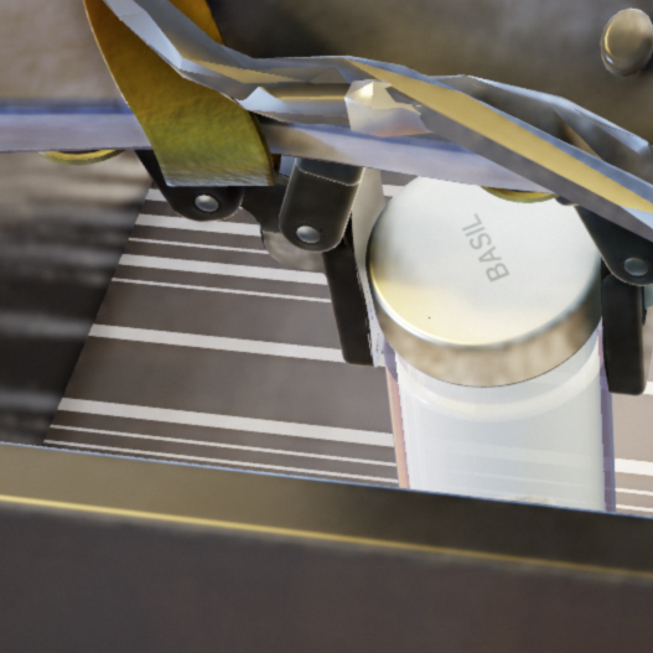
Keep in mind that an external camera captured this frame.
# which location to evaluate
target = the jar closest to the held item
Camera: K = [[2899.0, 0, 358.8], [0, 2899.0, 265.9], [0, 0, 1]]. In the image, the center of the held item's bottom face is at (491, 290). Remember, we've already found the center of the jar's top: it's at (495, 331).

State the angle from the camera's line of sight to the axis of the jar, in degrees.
46°
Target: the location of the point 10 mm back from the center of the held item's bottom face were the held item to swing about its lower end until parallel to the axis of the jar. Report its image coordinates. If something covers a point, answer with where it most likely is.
(488, 252)
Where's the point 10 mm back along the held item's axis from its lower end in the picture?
(485, 259)
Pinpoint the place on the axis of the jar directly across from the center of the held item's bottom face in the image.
(491, 283)
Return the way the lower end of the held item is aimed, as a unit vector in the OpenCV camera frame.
[0.14, 0.58, 0.80]
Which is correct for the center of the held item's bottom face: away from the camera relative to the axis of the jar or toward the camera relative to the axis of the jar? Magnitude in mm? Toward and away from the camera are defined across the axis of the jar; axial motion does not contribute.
Toward, 1.8 mm
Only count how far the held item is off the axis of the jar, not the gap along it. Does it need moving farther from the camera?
Yes.
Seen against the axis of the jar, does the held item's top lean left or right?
Left
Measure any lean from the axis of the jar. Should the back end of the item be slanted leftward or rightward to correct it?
It should be slanted rightward.
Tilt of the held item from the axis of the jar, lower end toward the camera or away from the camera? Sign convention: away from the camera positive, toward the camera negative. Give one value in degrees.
+11
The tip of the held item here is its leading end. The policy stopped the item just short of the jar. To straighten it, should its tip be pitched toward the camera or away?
Its tip should be pitched toward the camera.
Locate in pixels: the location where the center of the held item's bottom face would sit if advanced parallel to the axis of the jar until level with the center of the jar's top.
(494, 338)
